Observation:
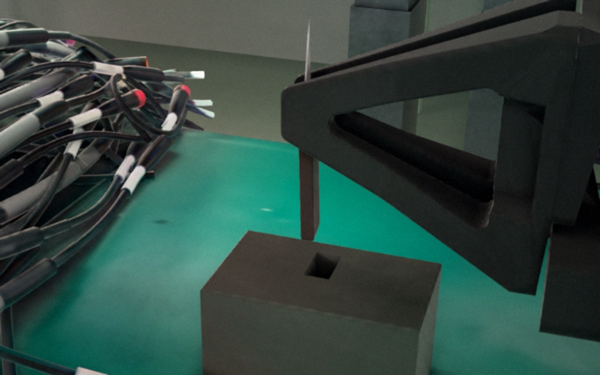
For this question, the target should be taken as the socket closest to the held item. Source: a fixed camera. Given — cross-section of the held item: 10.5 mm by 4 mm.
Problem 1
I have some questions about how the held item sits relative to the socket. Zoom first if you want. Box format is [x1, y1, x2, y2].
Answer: [210, 110, 390, 290]
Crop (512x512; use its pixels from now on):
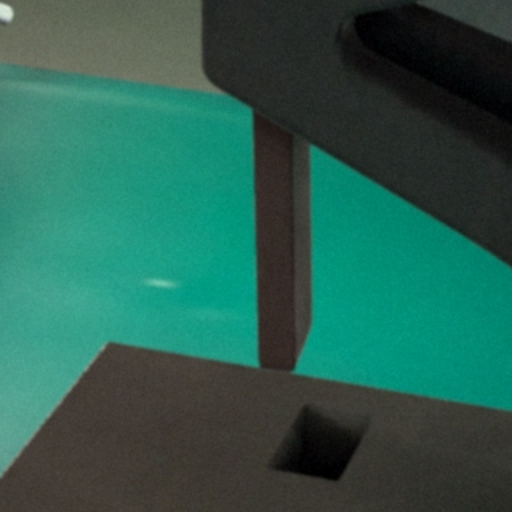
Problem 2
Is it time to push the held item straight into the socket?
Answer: No. Swing the held item's top 3 degrees to the right, pivoting on its leading end. Twist it 6 degrees clockwise, as seen from its top. Shift the held item 4.1 mm to the right. Then push it straight in.
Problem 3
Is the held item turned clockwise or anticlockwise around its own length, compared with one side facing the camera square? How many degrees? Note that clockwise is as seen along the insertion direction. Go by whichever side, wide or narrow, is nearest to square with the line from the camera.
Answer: 11 degrees clockwise
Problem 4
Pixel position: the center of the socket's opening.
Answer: (321, 441)
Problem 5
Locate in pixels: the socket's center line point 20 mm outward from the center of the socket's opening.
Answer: (328, 272)
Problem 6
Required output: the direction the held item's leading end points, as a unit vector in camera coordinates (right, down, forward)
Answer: [0.02, 0.91, 0.42]
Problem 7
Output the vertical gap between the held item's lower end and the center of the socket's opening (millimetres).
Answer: 10.0
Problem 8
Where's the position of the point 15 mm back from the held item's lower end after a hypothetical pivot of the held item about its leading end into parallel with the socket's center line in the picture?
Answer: (289, 224)
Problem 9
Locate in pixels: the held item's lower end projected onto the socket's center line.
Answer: (324, 358)
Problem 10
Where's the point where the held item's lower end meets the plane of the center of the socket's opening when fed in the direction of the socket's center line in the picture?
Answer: (283, 437)
